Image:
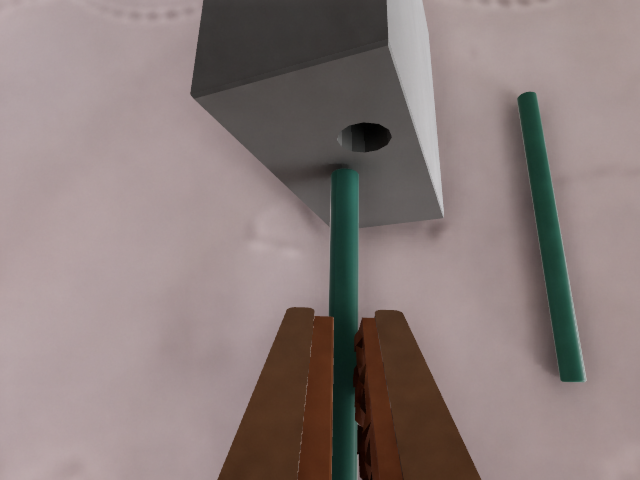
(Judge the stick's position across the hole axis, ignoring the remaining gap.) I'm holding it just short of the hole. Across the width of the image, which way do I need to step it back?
To the right.
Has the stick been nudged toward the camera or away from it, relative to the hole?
Away from it
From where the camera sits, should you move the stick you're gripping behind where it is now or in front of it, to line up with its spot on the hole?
In front
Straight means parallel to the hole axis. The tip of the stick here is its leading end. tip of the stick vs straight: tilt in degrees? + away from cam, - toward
-6°
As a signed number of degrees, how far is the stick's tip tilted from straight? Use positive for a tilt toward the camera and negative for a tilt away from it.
+6°
